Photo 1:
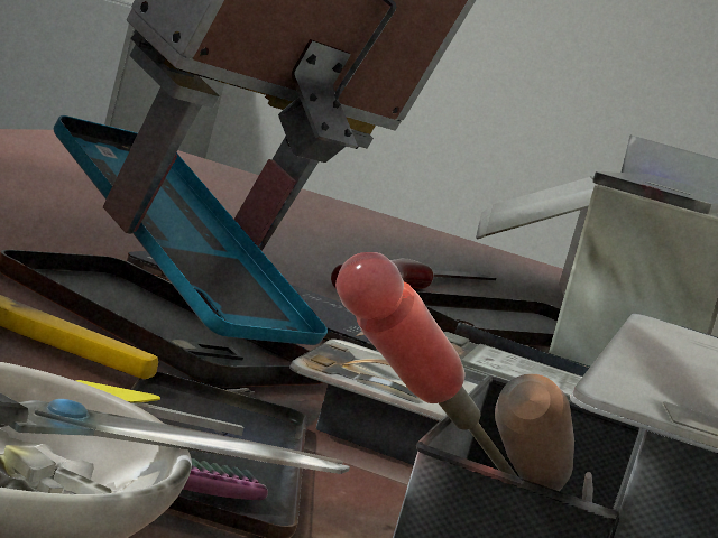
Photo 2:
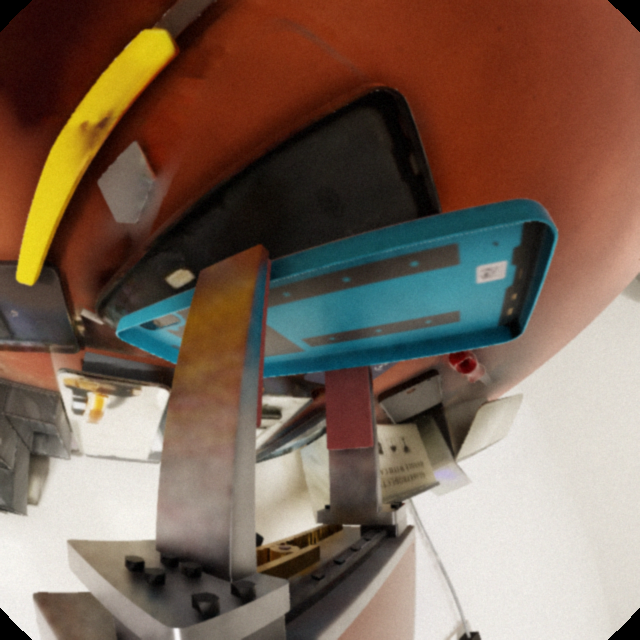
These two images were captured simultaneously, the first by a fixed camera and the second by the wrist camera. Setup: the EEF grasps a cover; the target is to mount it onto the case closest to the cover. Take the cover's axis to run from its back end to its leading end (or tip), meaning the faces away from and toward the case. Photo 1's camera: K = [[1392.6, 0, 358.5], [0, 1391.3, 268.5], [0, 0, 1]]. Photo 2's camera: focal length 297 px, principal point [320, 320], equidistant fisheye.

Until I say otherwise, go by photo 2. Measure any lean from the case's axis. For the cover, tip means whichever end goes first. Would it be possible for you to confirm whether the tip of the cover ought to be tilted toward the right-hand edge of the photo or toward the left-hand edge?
It ought to be tilted toward the left-hand edge.
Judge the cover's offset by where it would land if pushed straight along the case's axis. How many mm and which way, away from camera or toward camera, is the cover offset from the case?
5.9 mm away from the camera.
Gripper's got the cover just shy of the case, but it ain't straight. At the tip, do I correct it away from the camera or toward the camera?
Away
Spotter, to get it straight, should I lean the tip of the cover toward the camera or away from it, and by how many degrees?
Away from the camera, 11.4°
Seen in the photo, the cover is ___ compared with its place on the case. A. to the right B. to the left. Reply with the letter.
A
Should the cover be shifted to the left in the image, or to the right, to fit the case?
It should be shifted to the left.
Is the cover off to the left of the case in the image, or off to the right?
It's off to the right.
